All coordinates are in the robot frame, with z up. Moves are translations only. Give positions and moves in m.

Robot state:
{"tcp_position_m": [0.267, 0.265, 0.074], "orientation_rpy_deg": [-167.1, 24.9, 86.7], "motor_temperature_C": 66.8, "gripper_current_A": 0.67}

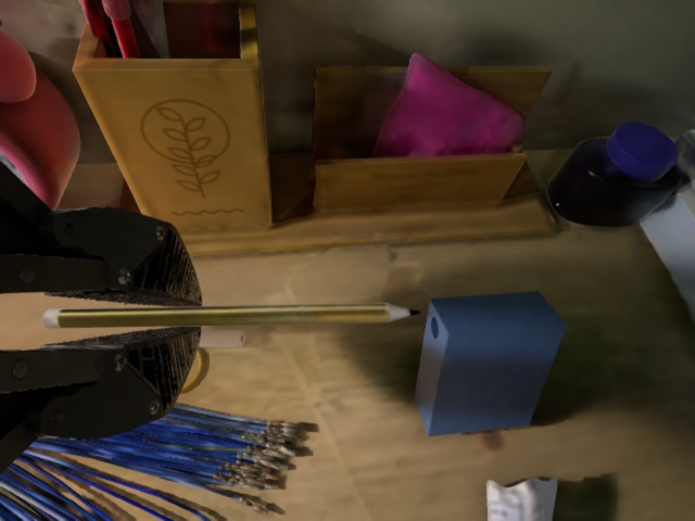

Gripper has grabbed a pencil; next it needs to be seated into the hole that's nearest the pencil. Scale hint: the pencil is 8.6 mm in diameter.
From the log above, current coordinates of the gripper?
[0.267, 0.265, 0.074]
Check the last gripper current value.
0.67 A
